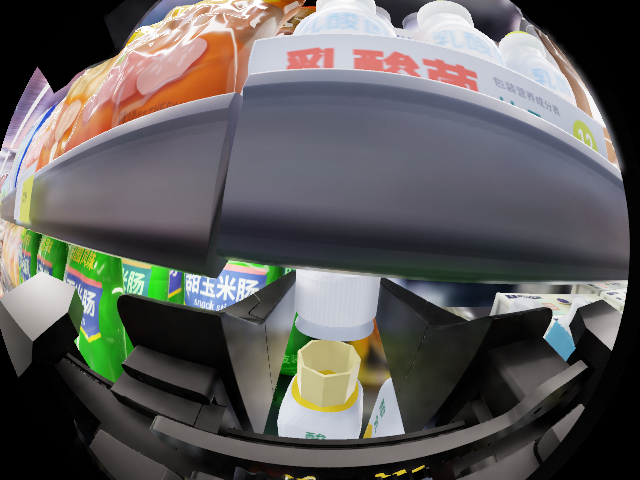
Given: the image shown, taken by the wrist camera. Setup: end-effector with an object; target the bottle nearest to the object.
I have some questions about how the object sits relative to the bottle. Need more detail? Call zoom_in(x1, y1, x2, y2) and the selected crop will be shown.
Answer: zoom_in(260, 220, 420, 380)
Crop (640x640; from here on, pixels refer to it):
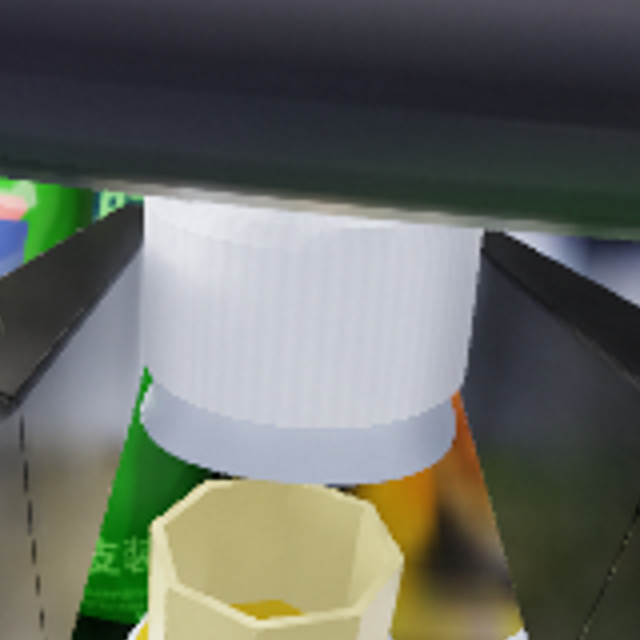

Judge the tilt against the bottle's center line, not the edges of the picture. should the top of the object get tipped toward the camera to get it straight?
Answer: yes

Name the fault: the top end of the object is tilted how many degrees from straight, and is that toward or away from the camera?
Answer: 4 degrees away from the camera

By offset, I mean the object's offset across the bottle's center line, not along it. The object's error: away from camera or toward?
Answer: Away from the camera.

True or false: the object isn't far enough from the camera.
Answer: False

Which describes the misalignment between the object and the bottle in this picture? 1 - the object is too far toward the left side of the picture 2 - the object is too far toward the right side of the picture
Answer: 2

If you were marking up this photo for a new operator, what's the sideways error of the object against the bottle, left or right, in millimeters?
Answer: Right, 1.1 mm

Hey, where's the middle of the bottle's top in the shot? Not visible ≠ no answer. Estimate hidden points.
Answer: [276, 543]

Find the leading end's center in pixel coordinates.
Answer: [300, 404]

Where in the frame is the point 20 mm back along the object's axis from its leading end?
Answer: [312, 241]

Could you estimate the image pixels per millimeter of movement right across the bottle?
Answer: 8.2

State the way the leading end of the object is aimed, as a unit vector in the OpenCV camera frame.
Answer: [-0.05, 0.99, 0.11]

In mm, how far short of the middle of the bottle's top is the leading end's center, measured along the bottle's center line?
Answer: 18.8 mm

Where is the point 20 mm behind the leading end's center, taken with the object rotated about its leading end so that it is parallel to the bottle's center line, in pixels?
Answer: [316, 245]

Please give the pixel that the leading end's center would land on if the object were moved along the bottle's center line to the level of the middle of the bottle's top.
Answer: [286, 528]
